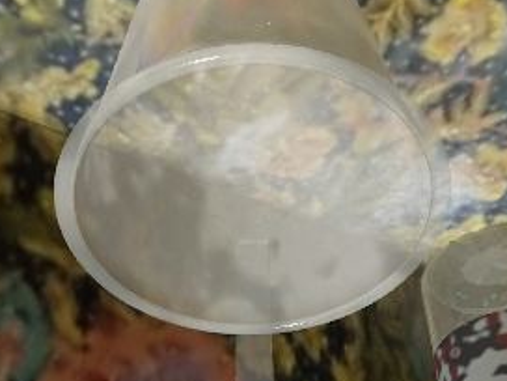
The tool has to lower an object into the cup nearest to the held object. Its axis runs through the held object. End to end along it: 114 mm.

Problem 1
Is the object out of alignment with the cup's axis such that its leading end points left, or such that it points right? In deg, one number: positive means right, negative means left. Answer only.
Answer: 1
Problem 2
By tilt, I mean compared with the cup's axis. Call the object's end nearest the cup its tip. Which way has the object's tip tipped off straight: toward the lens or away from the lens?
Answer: Toward the lens, by 5°.
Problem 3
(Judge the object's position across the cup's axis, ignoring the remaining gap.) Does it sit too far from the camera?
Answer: Yes.
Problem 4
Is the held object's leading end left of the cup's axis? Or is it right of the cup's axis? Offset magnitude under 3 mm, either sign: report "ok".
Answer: ok
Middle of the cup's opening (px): (253, 224)
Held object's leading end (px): (252, 239)
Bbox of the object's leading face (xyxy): [236, 236, 269, 243]
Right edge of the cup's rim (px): (431, 217)
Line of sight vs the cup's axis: 45°
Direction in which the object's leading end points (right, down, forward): [-0.01, -0.85, 0.52]
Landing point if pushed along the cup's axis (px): (252, 233)
